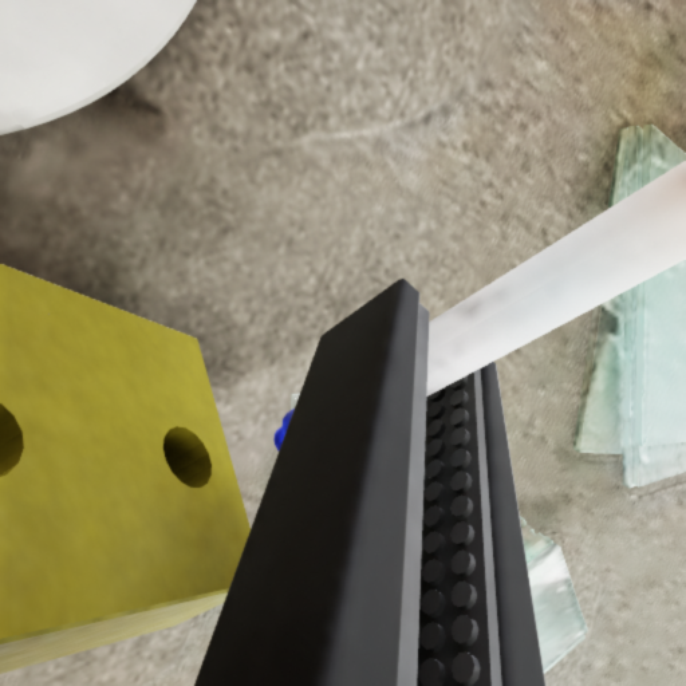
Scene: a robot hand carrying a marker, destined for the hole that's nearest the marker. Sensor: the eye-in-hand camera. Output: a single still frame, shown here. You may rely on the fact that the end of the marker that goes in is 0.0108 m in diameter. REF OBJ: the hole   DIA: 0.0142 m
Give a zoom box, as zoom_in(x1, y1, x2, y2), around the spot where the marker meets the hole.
zoom_in(100, 370, 330, 600)
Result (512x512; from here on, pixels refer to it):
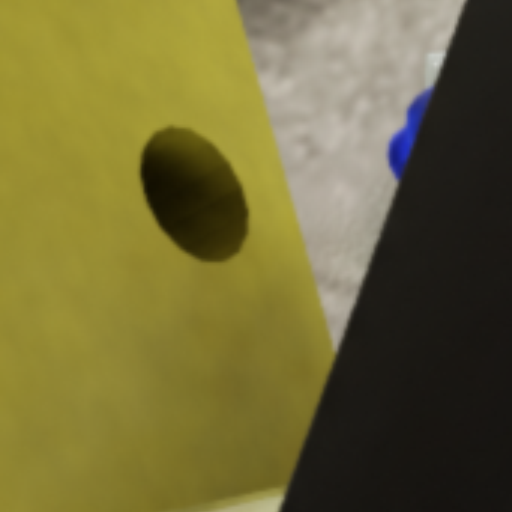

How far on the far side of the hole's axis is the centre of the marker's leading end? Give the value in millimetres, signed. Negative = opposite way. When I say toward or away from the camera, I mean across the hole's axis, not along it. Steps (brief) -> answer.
Leading end at x=414, y=161, hole at x=196, y=192
Gap along the axis ≈ 19.6 mm
Pushed straight in, it lands at x=260, y=246
Its miss has a component of 30.6 px farther from the camera
Scale that way ≈ 6.2 px/mm
Offset = 30.6 / 6.2 = 4.9 mm
Answer: 4.9

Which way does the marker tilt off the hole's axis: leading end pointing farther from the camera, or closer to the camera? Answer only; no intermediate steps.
farther

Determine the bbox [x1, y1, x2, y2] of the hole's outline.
[139, 127, 248, 261]

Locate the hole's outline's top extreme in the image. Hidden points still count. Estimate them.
x=161, y=127

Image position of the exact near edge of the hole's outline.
x=152, y=215

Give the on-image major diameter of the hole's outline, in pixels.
147 px

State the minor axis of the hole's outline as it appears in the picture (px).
92 px

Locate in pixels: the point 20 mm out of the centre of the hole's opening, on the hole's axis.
x=356, y=100

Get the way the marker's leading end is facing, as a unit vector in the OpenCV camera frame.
[-0.68, 0.47, 0.56]
